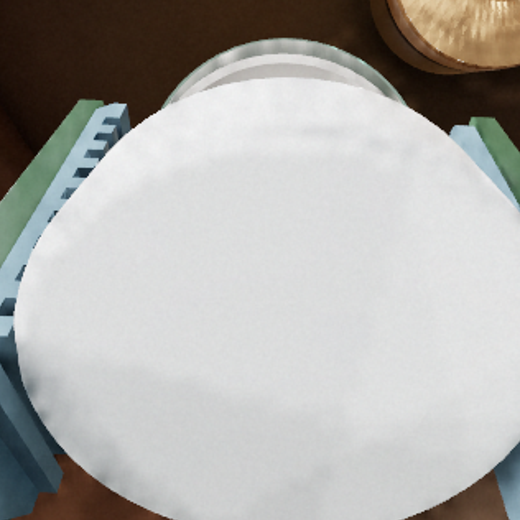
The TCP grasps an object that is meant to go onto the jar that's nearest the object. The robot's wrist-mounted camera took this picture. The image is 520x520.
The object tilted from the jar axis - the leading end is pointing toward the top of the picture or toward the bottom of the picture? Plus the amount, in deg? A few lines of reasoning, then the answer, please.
Leading end at (284, 281)
10 mm back along its center line: (285, 341)
If it were straight, that would be at (283, 318)
The difference has a component of 24.5 px toward the bottom of the picture
At about 9.17 px/mm, that's 24.5 / 9.17 = 2.7 mm
Its rear end leans asin(2.7 / 10) = 16° that way, so its leading end points toward the top of the picture
=> 16° up

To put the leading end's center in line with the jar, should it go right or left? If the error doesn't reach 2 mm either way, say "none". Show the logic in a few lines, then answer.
Leading end at (284, 281), jar at (282, 201)
Gap along the axis ≈ 15.2 mm
Pushed straight on, it lands at (285, 243)
Its miss has a component of 3.1 px right
Scale that way ≈ 6.62 px/mm
Offset = 3.1 / 6.62 = 0.5 mm
=> none

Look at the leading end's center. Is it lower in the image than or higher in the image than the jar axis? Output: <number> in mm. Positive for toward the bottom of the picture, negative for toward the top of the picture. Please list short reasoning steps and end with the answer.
Leading end at (284, 281), jar at (282, 201)
Gap along the axis ≈ 15.2 mm
Pushed straight on, it lands at (285, 243)
Its miss has a component of 42.2 px toward the bottom of the picture
Scale that way ≈ 6.42 px/mm
Offset = 42.2 / 6.42 = 6.6 mm
=> 6.6
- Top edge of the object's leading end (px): (286, 73)
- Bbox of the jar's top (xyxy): [140, 53, 428, 335]
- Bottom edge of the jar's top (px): (282, 335)
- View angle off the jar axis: 12°
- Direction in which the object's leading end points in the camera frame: [0.01, -0.43, 0.90]
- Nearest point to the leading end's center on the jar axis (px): (280, 228)
